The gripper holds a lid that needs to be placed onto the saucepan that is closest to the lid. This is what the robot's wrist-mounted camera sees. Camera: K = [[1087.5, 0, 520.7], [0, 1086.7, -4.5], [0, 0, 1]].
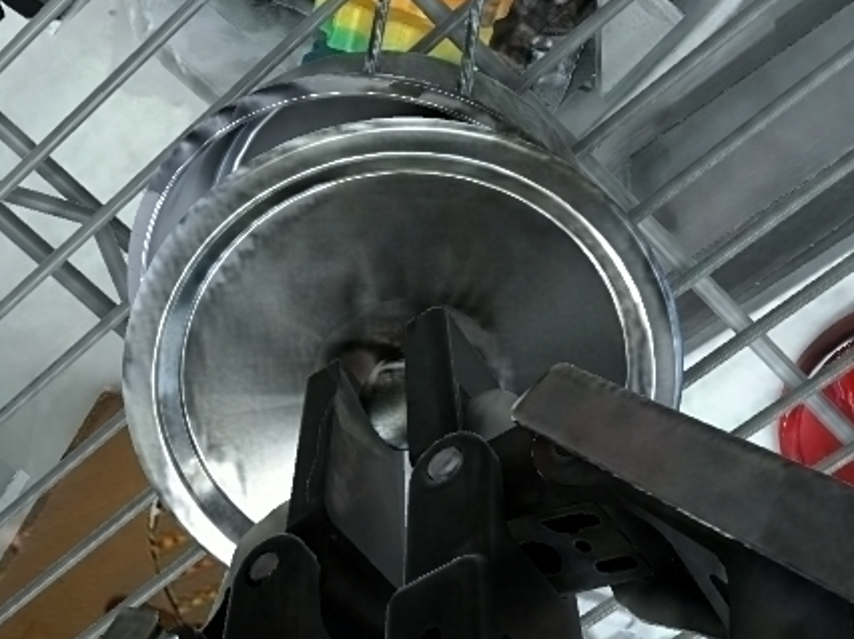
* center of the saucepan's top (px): [370, 309]
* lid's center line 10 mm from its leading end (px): [405, 411]
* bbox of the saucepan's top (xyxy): [125, 77, 622, 510]
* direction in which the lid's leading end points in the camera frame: [-0.06, -0.21, 0.97]
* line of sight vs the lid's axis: 32 degrees
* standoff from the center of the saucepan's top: 19.0 mm
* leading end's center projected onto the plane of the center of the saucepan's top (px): [424, 316]
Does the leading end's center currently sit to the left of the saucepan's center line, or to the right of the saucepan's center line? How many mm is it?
right, 10.6 mm
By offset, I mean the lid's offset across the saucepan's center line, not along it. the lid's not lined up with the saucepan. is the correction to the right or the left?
to the left
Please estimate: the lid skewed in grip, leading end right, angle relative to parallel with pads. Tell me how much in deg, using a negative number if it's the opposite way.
0
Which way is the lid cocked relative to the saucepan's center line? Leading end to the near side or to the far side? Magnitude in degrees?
far side, 8 degrees
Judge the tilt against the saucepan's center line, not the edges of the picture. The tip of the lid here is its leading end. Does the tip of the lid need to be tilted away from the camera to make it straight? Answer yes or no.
no
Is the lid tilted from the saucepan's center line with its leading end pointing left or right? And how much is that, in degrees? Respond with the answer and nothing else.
left, 6 degrees
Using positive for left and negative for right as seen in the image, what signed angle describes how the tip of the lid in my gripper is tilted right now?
6°
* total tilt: 10 degrees
